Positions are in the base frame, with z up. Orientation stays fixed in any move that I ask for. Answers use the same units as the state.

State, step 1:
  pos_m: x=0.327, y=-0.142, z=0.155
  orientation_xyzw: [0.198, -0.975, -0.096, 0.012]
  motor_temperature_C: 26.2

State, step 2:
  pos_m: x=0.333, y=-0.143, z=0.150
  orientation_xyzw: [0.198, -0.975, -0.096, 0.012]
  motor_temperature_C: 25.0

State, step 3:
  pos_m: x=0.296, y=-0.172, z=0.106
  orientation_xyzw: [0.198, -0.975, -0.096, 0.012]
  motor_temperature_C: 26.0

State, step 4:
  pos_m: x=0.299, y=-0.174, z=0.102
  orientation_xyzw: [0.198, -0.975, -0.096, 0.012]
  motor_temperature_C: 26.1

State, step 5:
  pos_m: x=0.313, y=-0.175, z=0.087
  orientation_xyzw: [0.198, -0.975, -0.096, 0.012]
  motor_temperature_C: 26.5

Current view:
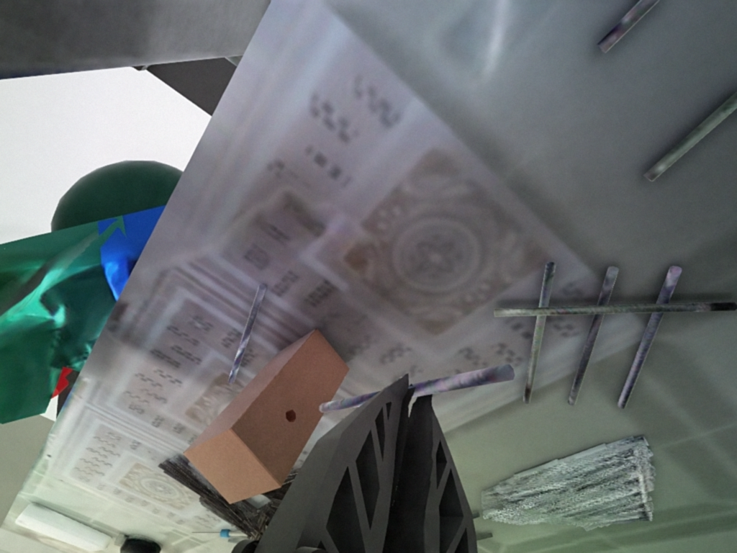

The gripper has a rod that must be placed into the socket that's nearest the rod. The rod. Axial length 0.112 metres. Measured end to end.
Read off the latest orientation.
[0.198, -0.975, -0.096, 0.012]
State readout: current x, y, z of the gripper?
x=0.313, y=-0.175, z=0.087
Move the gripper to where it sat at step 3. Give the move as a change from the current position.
x=-0.017, y=0.003, z=0.019
